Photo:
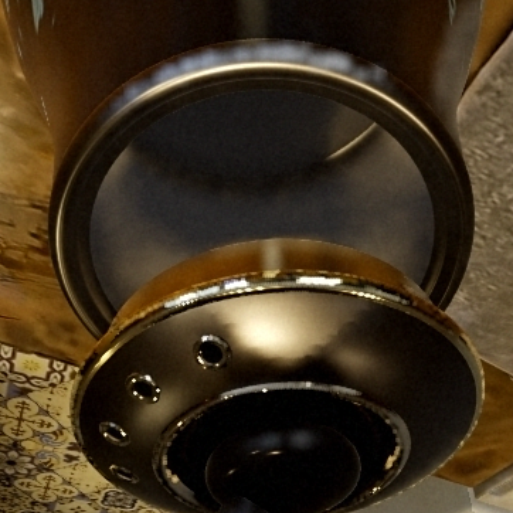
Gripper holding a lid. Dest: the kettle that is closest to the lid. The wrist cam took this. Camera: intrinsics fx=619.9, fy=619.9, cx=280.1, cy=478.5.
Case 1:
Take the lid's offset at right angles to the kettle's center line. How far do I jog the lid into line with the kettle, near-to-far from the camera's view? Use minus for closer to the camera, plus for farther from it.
-5.2 mm

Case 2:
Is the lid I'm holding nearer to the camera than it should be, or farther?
It's farther than it should be.

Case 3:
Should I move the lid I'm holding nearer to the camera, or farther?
I should move it nearer.
